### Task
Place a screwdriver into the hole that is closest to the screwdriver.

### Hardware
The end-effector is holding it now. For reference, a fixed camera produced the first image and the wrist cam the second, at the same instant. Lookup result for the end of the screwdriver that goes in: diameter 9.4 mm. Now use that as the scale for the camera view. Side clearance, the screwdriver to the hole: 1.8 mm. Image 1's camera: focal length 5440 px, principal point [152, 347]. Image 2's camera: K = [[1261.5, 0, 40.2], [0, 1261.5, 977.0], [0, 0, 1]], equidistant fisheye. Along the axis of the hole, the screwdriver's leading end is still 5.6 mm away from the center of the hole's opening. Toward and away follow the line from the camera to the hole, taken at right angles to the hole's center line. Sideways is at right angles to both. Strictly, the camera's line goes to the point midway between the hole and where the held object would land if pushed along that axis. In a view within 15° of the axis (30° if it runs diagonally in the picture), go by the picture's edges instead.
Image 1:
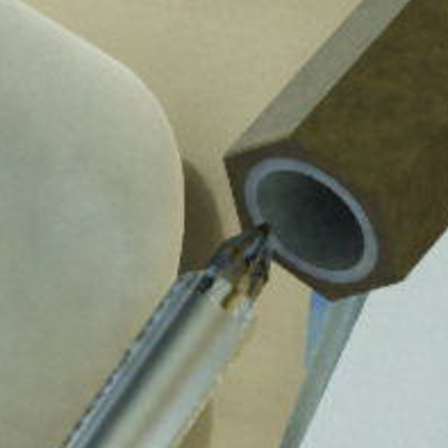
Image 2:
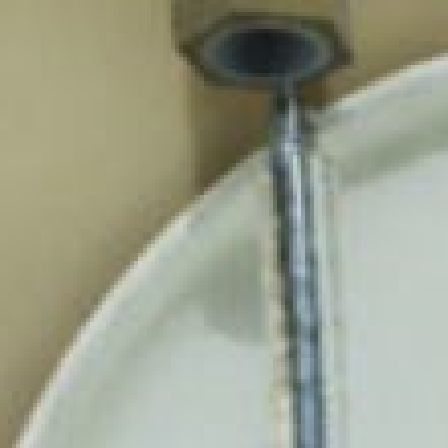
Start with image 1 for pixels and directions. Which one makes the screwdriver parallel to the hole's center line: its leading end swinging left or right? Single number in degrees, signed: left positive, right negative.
-5.8

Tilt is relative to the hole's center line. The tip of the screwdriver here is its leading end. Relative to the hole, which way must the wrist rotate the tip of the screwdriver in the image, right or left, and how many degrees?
Right, 5.8 degrees

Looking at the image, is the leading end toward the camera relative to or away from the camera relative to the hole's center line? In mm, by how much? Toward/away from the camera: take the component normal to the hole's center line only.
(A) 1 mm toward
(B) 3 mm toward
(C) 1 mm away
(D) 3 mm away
B

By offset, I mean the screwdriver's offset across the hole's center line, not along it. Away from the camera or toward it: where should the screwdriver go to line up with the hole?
Away from it
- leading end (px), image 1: [269, 226]
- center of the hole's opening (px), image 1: [310, 220]
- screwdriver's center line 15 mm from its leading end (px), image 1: [198, 330]
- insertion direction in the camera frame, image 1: [0.55, -0.63, 0.55]
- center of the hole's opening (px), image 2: [265, 53]
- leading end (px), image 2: [286, 80]
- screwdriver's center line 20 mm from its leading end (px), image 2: [299, 233]
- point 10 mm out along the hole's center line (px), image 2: [271, 122]
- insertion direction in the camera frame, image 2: [-0.02, -0.98, -0.20]
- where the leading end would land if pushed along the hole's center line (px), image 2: [283, 41]
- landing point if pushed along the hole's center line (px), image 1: [299, 191]
